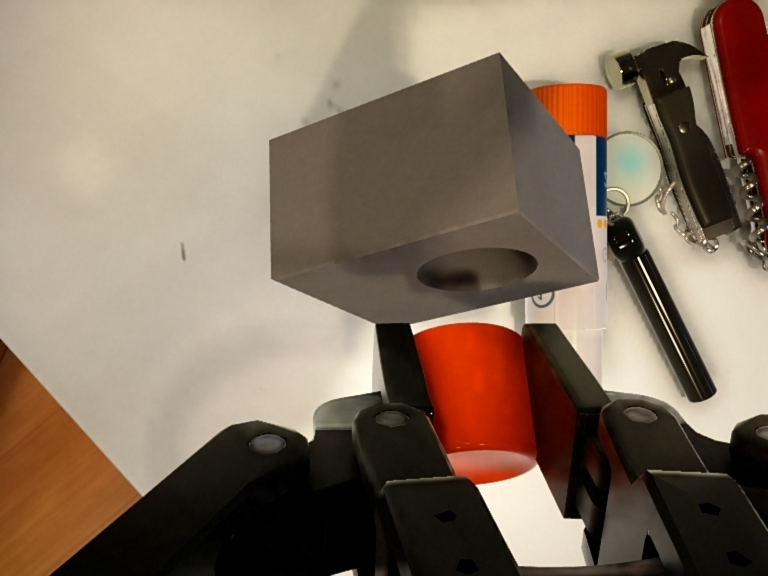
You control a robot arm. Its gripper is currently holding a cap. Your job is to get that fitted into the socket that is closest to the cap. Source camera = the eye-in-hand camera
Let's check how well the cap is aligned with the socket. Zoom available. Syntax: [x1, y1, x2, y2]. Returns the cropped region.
[290, 196, 670, 576]
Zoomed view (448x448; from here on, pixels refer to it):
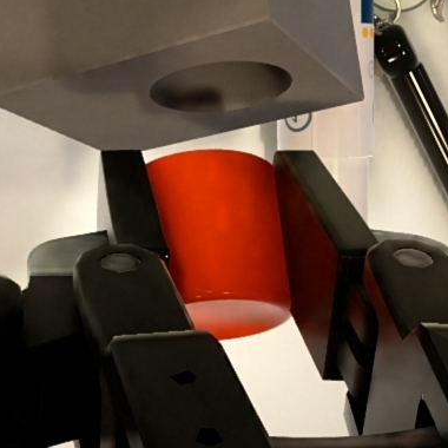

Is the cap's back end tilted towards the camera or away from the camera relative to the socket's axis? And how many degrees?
Towards, 9 degrees

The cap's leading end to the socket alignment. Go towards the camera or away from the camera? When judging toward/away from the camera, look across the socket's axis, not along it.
Away

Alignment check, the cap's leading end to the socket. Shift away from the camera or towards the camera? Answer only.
Away

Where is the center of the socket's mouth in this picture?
(220, 88)

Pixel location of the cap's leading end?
(200, 182)

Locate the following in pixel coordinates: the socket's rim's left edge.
(149, 95)

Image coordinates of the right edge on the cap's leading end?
(277, 174)

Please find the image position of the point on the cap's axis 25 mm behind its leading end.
(214, 320)

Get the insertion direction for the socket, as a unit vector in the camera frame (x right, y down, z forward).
[-0.06, -0.94, 0.34]

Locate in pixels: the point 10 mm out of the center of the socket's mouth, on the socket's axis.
(225, 136)

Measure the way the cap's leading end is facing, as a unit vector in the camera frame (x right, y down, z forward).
[-0.05, -0.88, 0.48]

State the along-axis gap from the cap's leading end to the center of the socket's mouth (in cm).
2.24 cm

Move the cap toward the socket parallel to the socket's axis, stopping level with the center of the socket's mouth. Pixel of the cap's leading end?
(189, 65)
